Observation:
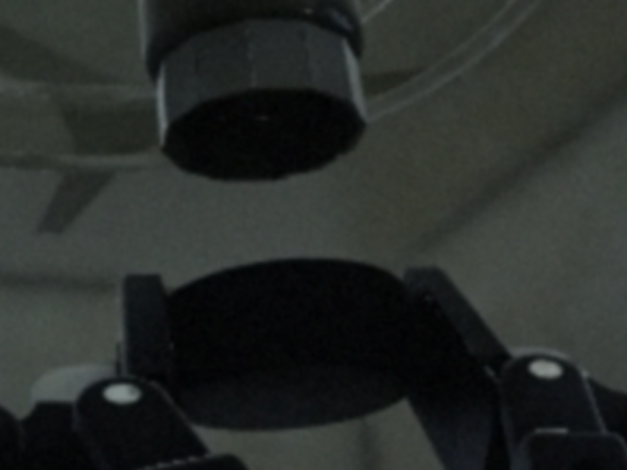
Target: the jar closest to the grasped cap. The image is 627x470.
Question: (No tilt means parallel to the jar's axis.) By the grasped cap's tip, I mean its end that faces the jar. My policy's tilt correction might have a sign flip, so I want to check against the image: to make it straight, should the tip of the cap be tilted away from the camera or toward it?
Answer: The tip should be tilted toward the camera.
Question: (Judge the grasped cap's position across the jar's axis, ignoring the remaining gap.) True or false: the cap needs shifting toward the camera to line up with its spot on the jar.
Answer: True
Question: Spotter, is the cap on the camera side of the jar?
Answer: No
